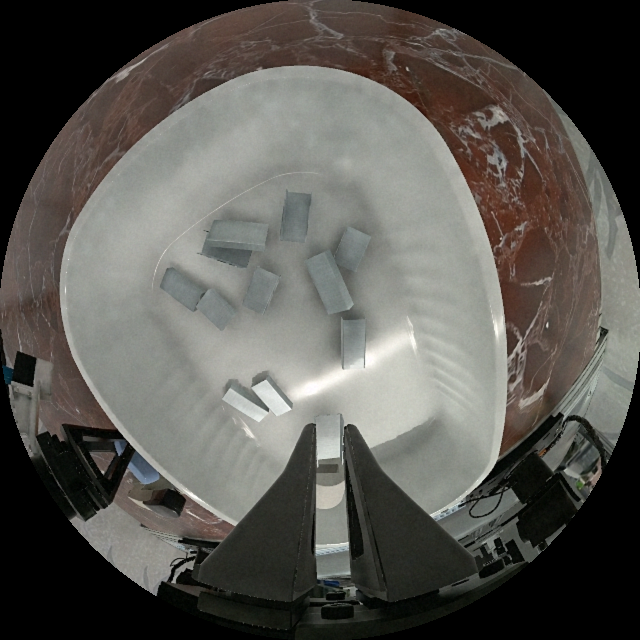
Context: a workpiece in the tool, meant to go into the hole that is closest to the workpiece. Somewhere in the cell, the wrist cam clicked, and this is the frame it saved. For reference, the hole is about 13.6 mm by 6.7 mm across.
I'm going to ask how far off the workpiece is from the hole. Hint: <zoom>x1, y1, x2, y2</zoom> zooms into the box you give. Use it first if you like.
<zoom>270, 420, 380, 530</zoom>
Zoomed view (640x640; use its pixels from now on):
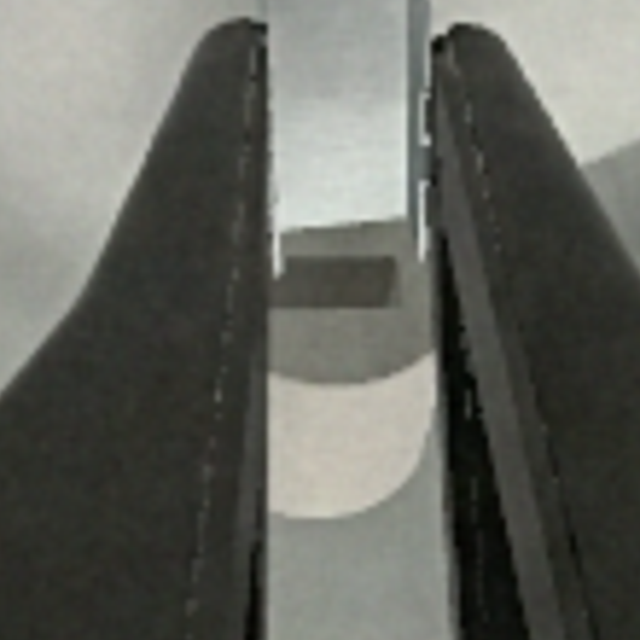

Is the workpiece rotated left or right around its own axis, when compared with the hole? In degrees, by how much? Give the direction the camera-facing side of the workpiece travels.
4° right

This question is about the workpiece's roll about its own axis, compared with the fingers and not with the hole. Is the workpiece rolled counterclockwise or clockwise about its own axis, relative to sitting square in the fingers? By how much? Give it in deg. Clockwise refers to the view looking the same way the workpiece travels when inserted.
6° counterclockwise

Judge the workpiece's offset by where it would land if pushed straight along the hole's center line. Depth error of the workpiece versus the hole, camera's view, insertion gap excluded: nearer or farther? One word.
nearer

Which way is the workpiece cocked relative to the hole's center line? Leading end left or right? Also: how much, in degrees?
6° right

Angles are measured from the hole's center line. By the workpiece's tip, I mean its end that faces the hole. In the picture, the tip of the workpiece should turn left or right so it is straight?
left

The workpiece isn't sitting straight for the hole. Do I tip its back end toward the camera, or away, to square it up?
Toward

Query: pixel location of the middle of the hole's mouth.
x=332, y=283

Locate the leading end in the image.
x=346, y=243

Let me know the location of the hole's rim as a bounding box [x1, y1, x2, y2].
[263, 256, 403, 309]

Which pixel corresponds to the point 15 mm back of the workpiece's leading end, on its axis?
x=343, y=126

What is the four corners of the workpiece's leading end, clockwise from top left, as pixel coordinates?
x=269, y=227, x=412, y=211, x=425, y=258, x=275, y=275

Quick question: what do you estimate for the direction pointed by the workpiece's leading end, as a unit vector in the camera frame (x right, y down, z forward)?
[0.04, 0.98, 0.20]

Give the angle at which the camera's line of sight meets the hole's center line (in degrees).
35

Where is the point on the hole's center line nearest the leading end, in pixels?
x=344, y=189

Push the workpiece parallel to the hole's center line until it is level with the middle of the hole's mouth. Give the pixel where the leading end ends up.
x=333, y=334
